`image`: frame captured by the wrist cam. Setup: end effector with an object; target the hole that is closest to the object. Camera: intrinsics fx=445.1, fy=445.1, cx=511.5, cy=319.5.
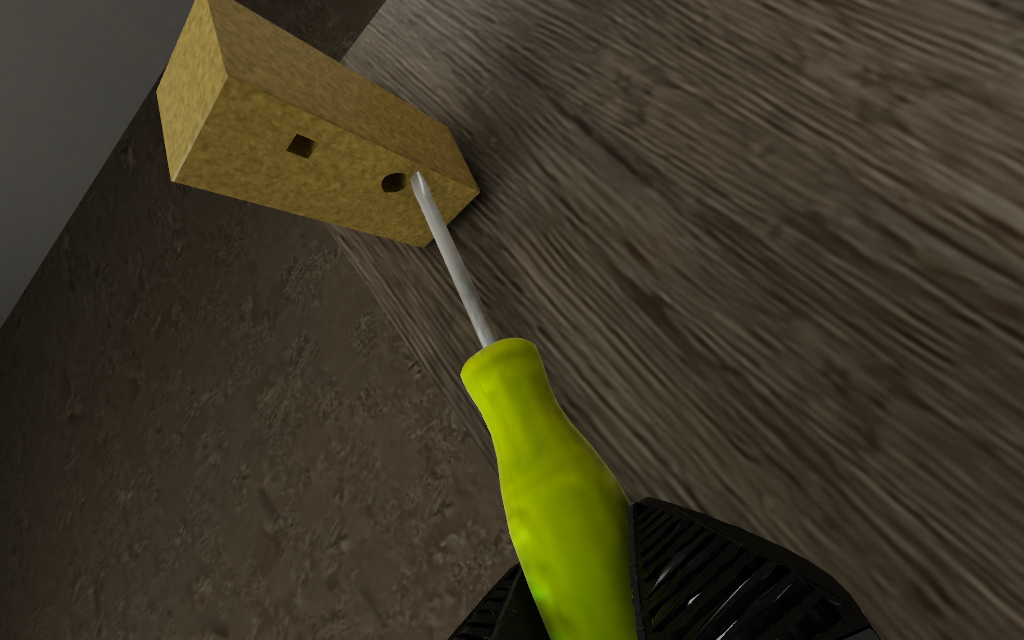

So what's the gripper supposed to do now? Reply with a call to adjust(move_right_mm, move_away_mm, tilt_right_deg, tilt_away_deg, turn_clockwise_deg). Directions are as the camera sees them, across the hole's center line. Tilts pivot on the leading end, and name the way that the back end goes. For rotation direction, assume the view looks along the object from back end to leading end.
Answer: adjust(-7.5, 4.2, 0, 6, 0)
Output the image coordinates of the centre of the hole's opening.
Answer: (394, 182)
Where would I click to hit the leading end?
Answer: (414, 175)
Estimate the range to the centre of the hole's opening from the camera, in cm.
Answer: 17.2 cm
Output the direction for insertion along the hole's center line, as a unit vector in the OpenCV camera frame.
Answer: [-0.40, -0.84, 0.36]
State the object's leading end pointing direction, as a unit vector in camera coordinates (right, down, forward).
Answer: [-0.40, -0.80, 0.45]
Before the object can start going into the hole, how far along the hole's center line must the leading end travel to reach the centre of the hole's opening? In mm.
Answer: 4 mm
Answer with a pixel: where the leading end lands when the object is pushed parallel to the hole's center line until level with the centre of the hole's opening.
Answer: (411, 167)
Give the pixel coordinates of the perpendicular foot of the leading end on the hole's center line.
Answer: (397, 191)
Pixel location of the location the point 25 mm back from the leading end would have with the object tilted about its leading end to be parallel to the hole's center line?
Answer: (438, 231)
